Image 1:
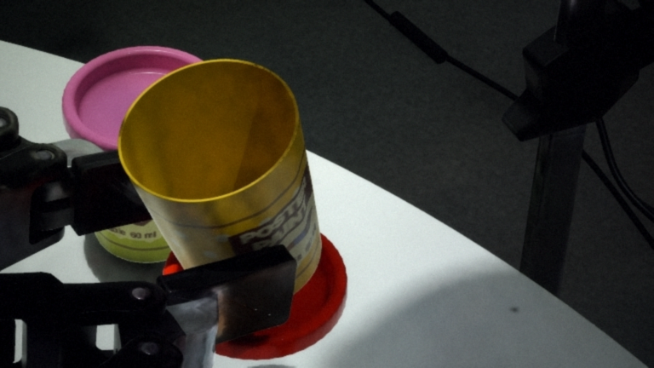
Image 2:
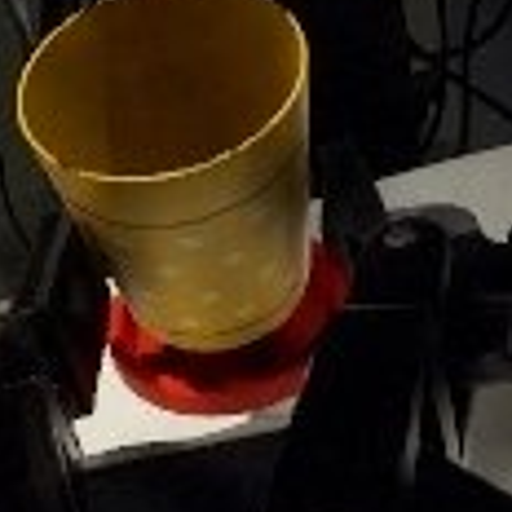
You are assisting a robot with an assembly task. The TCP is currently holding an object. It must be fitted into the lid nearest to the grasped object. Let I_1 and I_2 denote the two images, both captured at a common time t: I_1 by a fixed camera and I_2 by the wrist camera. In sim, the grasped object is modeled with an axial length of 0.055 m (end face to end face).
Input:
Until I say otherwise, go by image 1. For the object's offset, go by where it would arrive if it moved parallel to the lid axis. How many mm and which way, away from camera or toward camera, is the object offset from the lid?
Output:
0.7 mm away from the camera.
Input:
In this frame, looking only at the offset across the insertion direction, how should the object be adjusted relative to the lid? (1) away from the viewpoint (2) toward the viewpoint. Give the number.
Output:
2
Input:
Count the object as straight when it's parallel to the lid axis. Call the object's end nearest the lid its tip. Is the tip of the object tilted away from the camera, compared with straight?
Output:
Yes
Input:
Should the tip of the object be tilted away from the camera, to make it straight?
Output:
No
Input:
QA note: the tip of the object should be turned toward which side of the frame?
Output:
Left
